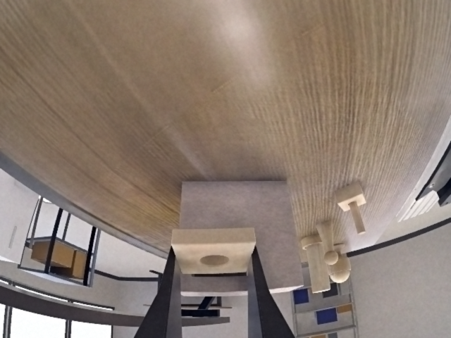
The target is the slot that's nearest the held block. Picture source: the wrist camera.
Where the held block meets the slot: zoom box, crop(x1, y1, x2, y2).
crop(140, 170, 280, 310)
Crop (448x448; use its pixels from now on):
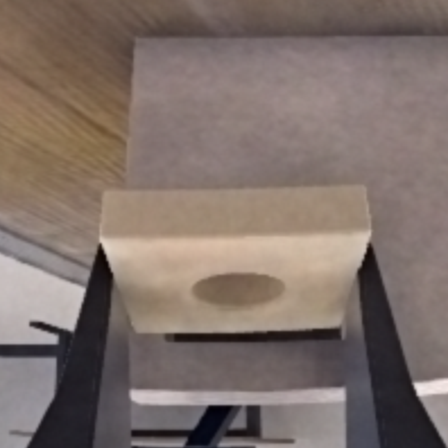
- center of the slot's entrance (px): [260, 321]
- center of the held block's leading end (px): [237, 313]
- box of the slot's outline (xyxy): [164, 297, 358, 341]
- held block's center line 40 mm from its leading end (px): [237, 228]
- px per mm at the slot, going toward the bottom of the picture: 4.2
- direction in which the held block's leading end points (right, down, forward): [-0.04, 0.71, 0.71]

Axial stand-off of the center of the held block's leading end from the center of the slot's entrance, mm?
Unclear from nearly end-on: roughly 0 to 18 mm. A side view would help.
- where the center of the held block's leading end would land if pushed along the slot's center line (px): [237, 324]

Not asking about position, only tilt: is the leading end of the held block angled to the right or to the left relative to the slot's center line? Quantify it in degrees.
0°

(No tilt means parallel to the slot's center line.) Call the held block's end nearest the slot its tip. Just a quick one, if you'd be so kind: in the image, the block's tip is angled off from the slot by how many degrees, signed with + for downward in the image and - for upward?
+9°

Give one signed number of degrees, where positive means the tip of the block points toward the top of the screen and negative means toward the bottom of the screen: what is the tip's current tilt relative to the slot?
-9

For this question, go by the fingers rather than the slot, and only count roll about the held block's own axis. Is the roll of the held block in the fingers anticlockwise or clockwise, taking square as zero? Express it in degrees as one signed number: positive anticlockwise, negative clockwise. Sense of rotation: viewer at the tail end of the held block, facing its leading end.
2

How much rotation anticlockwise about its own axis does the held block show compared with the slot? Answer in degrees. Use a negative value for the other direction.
1

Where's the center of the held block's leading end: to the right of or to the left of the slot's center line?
left

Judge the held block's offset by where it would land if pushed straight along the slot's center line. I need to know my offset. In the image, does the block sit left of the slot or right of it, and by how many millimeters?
Left of it, 5 mm

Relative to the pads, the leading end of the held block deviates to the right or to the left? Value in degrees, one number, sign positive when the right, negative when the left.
-1

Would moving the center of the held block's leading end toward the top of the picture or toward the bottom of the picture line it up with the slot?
up

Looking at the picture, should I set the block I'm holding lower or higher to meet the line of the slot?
higher
